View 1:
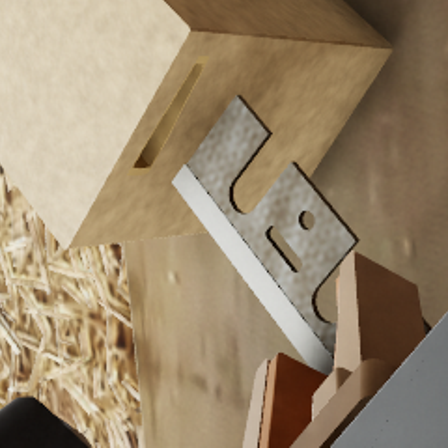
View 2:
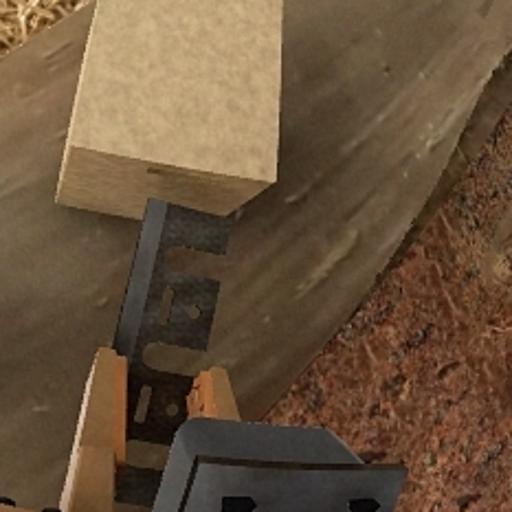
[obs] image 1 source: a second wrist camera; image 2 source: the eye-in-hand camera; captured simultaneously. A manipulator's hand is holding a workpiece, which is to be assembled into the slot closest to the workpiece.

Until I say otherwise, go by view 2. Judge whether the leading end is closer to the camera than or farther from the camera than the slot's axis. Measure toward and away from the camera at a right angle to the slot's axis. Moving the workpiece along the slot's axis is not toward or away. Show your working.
View 2: leading end at (190, 208), slot at (193, 178)
View 1: leading end at (206, 139), slot at (170, 117)
Let g be the gap along the axis, d the offset away from view 2's camera, and s the offset to the right in view 2
s ≈ -0.1 mm
In view 2 it looks 8.6 mm out along the axis: 0.95 g + 0.3 d = 8.6
In view 1 it looks 2.4 mm across the axis (right is positive): 0.72 d + 0.7 s = 2.4
Solving: g = 8.0 mm, d = 3.4 mm
Answer: farther
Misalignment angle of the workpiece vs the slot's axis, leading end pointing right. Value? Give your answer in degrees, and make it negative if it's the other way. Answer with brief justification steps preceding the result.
Leading end at (190, 208)
50 mm back along its center line: (151, 383)
If it were straight, that would be at (169, 386)
The difference has a component of 18.2 px left
At about 3.89 px/mm, that's 18.2 / 3.89 = 4.7 mm
Its rear end leans asin(4.7 / 50) = 5° that way, so its leading end points right
Answer: +5
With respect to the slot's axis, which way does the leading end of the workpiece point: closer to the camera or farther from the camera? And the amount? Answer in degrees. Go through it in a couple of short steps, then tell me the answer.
If it were straight, the workpiece would be seen about 75° from end-on
It's seen about 76° from end-on
Its rear end leans 76 - 75 = 1° farther from the camera, so its leading end points closer to the camera
Answer: closer, 1 deg
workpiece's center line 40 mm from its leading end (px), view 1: (325, 291)
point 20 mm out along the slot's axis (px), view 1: (228, 182)
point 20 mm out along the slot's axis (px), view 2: (186, 247)
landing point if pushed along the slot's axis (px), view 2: (193, 181)
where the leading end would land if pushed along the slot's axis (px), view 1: (184, 114)
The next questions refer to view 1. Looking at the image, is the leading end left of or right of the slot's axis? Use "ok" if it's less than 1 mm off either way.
right
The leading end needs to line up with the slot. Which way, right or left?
left
